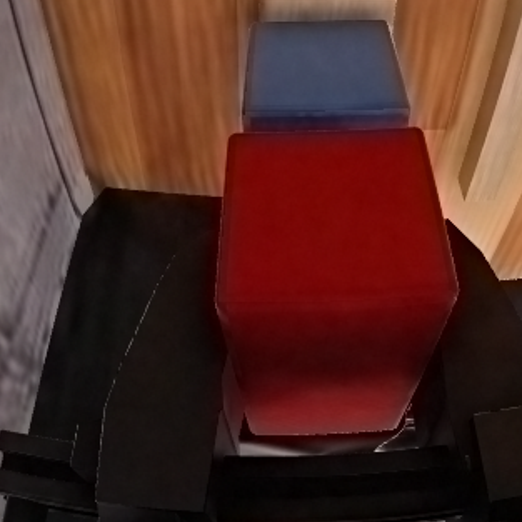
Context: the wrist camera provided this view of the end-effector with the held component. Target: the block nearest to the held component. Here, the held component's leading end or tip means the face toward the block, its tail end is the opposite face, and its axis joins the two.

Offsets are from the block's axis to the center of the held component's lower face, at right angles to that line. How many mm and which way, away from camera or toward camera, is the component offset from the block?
3.8 mm toward the camera.
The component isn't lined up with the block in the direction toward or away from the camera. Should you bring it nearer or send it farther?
Farther
